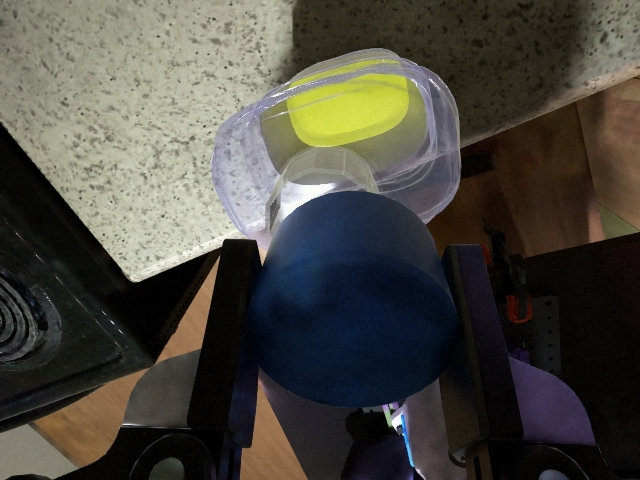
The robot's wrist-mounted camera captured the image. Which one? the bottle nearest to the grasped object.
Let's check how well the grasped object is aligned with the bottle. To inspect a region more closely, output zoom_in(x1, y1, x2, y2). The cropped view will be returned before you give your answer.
zoom_in(200, 30, 520, 350)
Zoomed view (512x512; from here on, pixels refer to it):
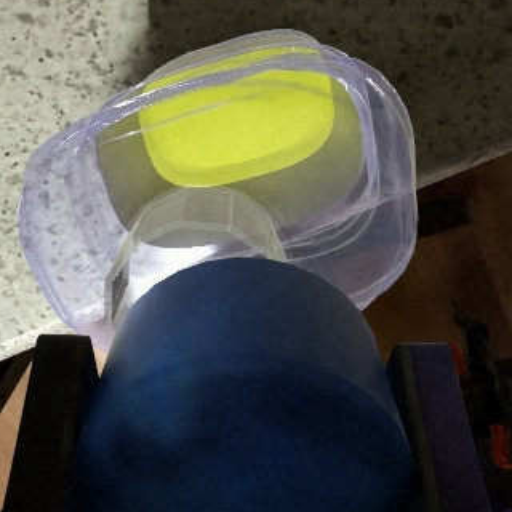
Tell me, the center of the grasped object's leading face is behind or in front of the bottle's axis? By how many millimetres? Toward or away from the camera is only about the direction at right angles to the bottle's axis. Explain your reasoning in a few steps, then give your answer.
Leading end at (241, 375), bottle at (196, 311)
Gap along the axis ≈ 22.7 mm
Pushed straight on, it lands at (241, 312)
Its miss has a component of 1.8 px toward the viewer
Scale that way ≈ 4.8 px/mm
Offset = 1.8 / 4.8 = 0.4 mm
Answer: In front, 0.4 mm
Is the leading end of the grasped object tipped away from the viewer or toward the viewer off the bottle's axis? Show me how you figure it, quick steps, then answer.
Leading end at (241, 375)
20 mm back along its center line: (241, 464)
If it were straight, that would be at (242, 455)
The difference has a component of 9.5 px away from the viewer
At about 6.16 px/mm, that's 9.5 / 6.16 = 1.5 mm
Its rear end leans asin(1.5 / 20) = 4° that way, so its leading end points toward the viewer
Answer: Toward
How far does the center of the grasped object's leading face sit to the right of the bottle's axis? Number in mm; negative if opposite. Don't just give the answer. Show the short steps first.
Leading end at (241, 375), bottle at (196, 311)
Gap along the axis ≈ 22.7 mm
Pushed straight on, it lands at (241, 312)
Its miss has a component of 45.0 px to the right
Scale that way ≈ 5.32 px/mm
Offset = 45.0 / 5.32 = 8.5 mm
Answer: 8.5
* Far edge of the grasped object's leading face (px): (232, 473)
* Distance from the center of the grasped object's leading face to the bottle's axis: 8.5 mm
